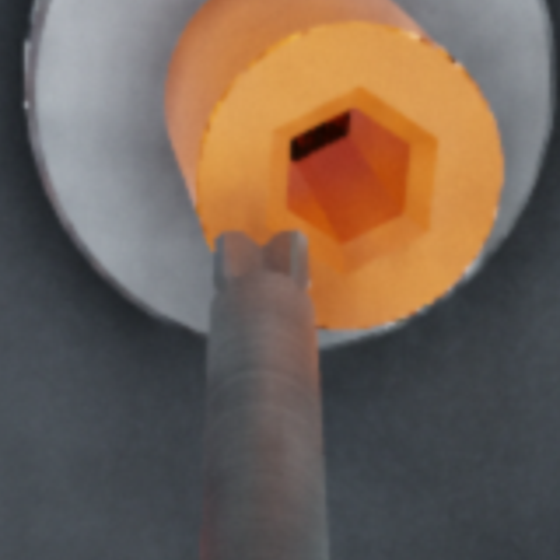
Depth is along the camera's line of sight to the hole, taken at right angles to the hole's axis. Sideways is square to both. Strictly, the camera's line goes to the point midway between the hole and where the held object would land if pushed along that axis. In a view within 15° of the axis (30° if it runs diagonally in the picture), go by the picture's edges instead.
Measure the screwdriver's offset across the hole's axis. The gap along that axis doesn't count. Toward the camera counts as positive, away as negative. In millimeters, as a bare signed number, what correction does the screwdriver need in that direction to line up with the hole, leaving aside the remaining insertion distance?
0.9
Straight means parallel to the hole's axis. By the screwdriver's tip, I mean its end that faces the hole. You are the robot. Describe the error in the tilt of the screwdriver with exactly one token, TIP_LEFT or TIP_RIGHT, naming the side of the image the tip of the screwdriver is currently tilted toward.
TIP_RIGHT
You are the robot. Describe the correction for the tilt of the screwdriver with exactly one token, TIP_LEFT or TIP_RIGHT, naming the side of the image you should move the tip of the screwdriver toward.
TIP_LEFT
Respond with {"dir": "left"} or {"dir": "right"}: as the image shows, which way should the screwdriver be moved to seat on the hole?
{"dir": "right"}
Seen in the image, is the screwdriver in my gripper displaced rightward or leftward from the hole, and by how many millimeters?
Leftward, 10.3 mm
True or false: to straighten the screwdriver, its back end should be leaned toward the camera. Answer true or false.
true
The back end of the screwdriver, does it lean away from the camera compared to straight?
Yes
